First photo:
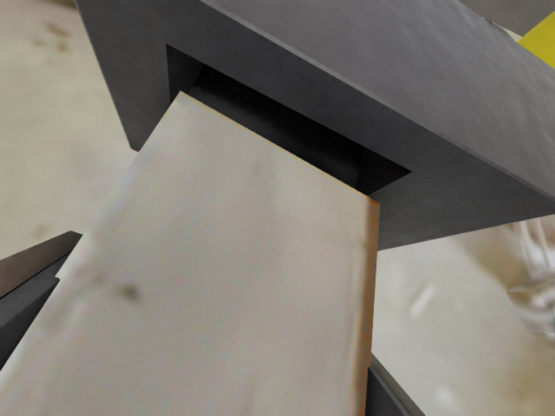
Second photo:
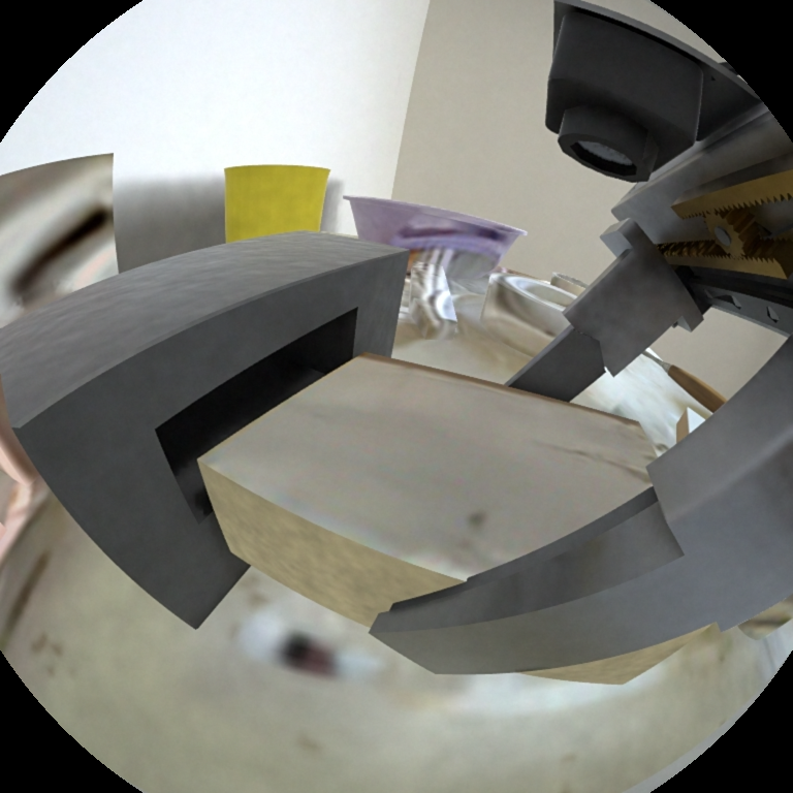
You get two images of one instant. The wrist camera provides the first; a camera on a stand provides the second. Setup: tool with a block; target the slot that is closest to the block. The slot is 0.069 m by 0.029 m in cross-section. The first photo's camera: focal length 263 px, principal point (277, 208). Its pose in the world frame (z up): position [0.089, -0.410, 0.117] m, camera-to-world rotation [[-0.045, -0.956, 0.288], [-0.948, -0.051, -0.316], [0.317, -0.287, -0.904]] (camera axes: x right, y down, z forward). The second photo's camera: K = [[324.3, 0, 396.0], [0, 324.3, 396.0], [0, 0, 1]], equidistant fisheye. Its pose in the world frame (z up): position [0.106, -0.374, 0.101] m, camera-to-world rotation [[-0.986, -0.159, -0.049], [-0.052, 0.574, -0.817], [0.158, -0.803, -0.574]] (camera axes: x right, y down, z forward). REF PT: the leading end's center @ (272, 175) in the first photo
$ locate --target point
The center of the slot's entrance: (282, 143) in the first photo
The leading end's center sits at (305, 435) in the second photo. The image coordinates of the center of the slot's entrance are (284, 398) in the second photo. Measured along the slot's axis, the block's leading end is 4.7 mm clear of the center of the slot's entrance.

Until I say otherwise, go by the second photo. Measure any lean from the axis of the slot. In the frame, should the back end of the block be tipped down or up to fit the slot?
down
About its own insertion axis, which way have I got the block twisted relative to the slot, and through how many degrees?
Clockwise, through 6 degrees.
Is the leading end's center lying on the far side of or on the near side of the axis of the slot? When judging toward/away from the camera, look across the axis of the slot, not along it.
far side
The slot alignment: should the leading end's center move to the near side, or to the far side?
near side
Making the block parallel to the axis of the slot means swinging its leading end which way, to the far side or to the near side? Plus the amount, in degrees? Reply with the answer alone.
near side, 4°
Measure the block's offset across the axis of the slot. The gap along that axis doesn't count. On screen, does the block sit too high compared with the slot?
No
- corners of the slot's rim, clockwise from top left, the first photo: (165, 43), (412, 171), (352, 203), (171, 119)
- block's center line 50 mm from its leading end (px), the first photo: (221, 336)
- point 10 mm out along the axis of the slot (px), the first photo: (272, 171)
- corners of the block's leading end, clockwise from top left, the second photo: (197, 459), (365, 352), (361, 423), (230, 551)
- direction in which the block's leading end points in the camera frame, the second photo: [-0.92, -0.25, 0.30]
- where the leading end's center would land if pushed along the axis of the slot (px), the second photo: (292, 429)
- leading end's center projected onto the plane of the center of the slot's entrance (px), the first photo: (276, 164)
